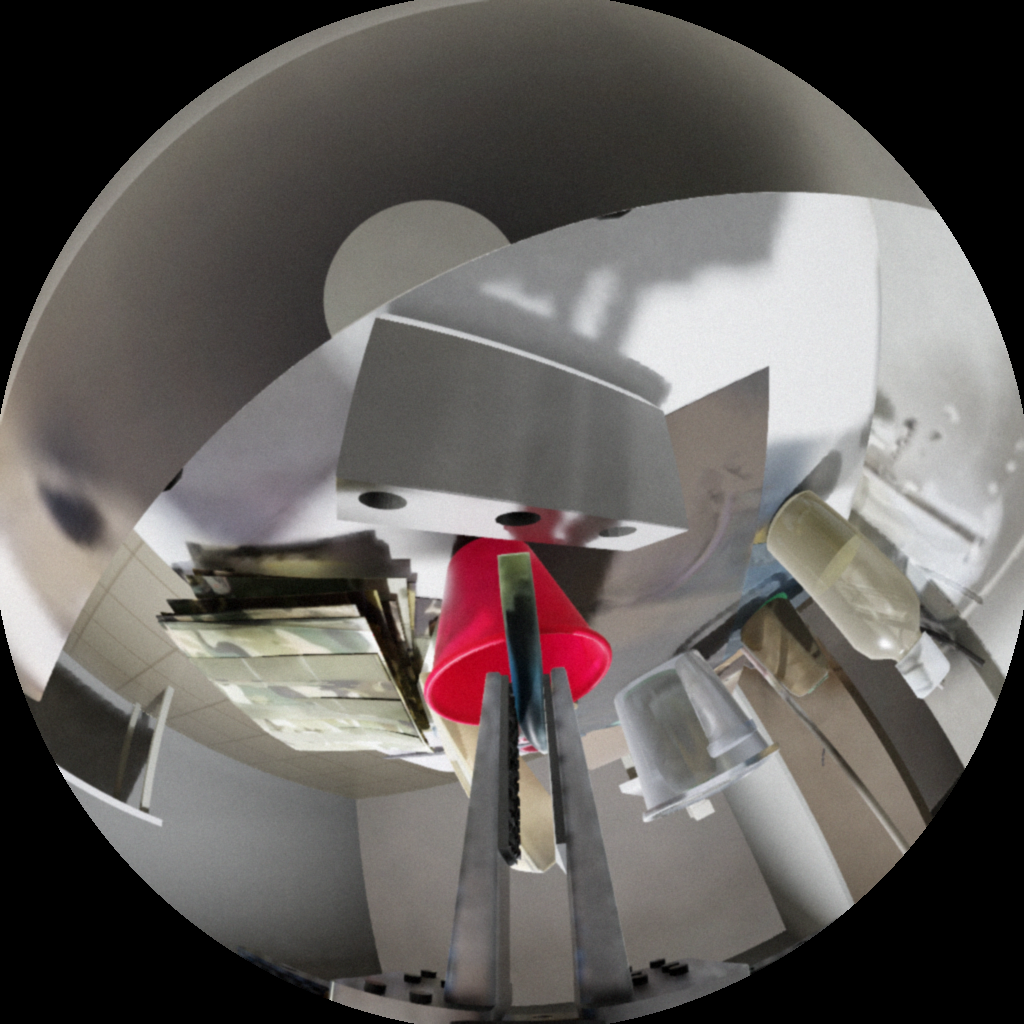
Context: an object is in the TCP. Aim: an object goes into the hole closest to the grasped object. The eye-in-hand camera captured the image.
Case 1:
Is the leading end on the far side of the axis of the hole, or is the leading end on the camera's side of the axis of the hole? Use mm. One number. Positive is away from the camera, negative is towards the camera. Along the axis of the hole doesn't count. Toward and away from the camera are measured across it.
5.2

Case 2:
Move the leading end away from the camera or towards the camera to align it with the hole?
Towards

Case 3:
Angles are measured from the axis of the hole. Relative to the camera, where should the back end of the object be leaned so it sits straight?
Toward the camera

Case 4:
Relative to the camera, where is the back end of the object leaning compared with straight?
Away from the camera

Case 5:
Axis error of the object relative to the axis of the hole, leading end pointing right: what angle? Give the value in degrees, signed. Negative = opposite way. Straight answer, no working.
-5

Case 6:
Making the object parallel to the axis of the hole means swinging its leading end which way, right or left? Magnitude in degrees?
5° right

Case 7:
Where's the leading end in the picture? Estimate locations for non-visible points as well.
(513, 553)

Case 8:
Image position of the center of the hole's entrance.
(517, 519)

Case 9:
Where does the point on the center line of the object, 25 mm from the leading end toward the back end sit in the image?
(522, 637)

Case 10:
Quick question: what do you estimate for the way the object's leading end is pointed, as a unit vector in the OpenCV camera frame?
[-0.11, -0.99, 0.04]

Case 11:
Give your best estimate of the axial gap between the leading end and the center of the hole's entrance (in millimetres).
8.6

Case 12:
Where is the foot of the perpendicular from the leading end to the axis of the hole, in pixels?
(518, 549)

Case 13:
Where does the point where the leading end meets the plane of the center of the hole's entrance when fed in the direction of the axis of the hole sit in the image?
(512, 525)

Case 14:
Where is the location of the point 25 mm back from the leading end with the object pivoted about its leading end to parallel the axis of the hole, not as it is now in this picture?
(515, 642)
